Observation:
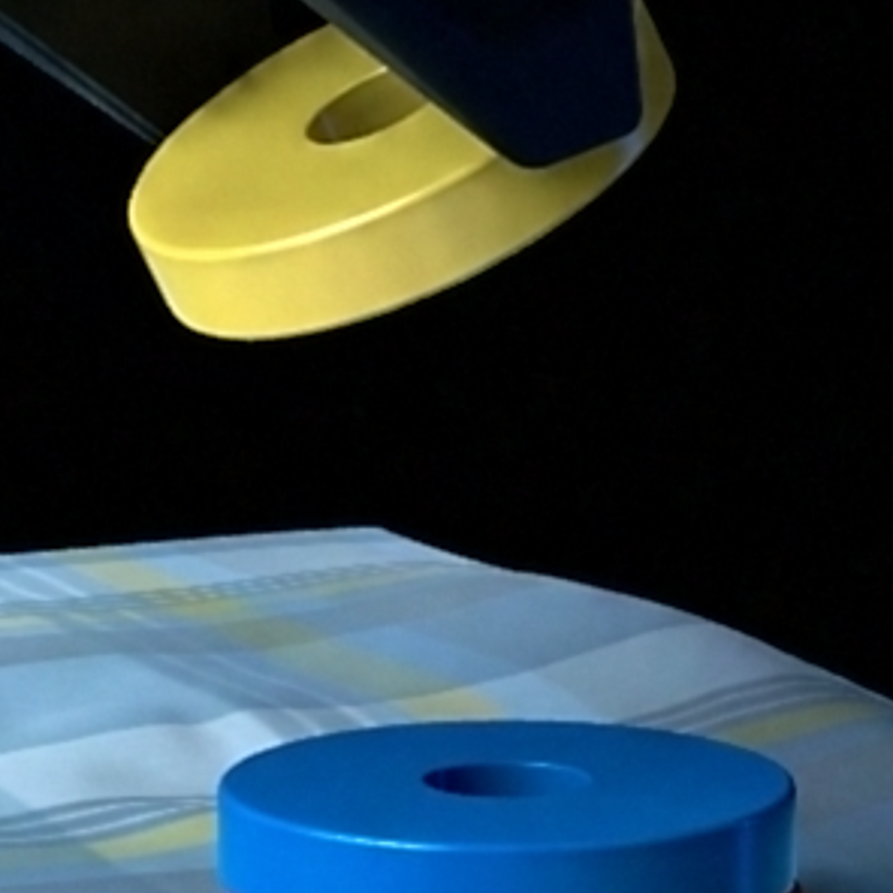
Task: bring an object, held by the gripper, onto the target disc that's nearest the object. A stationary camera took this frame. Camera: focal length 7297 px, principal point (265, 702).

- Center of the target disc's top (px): (506, 778)
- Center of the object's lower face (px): (422, 189)
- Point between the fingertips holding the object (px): (401, 142)
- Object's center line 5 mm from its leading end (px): (397, 137)
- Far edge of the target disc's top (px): (504, 717)
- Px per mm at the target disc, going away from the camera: 2.8
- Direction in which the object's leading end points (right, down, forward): [0.42, 0.81, 0.41]
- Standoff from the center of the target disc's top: 42 mm
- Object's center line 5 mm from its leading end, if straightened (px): (422, 127)
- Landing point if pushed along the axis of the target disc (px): (423, 693)

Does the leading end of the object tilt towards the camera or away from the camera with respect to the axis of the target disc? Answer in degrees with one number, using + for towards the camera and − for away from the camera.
-15

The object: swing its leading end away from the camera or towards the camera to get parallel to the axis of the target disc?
Towards

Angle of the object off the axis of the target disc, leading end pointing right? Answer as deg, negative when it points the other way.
+24

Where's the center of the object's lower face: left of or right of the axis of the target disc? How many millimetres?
Left, 7 mm

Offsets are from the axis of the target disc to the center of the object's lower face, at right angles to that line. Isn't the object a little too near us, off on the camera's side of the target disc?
No
